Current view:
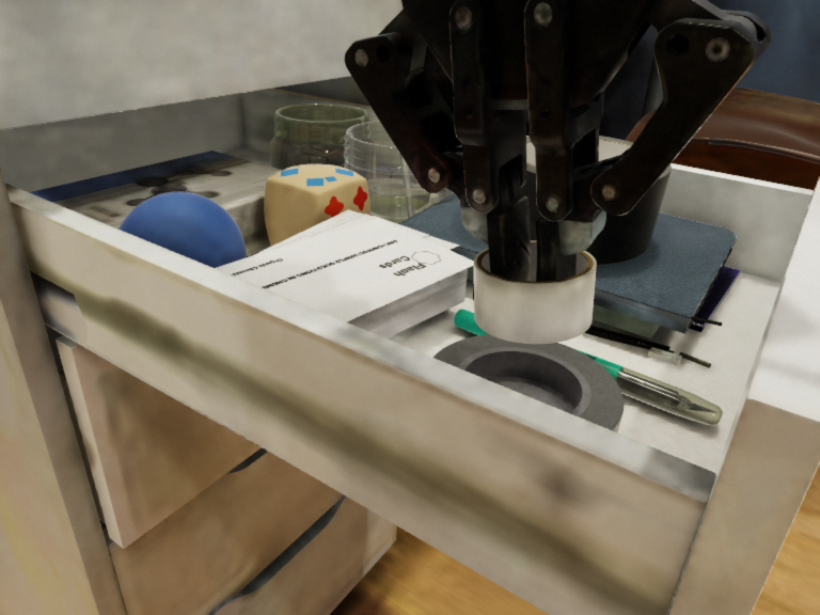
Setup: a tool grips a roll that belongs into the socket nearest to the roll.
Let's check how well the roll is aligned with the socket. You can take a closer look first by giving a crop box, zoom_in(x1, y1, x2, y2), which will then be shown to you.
zoom_in(390, 240, 610, 460)
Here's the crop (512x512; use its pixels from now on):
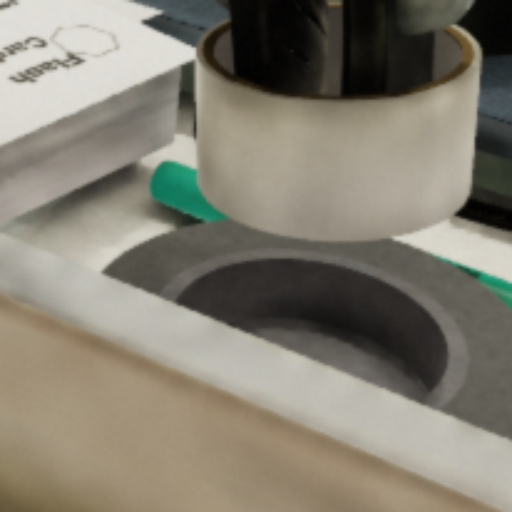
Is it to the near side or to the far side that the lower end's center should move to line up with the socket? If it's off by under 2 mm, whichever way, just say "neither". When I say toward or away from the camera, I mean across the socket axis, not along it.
neither
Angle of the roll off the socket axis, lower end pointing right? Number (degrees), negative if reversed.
+6
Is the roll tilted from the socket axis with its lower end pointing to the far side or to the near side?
near side
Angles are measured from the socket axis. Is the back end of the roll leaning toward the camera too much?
No
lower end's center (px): x=331, y=176
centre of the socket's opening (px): x=307, y=332
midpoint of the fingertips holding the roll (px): x=337, y=135
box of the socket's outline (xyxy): [170, 258, 447, 419]
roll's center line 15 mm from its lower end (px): x=334, y=94
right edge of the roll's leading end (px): x=471, y=184
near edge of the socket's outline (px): x=295, y=415
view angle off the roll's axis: 64°
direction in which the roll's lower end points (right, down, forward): [0.05, 0.90, 0.43]
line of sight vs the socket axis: 56°
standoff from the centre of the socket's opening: 31.1 mm
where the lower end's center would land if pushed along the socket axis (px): x=308, y=330
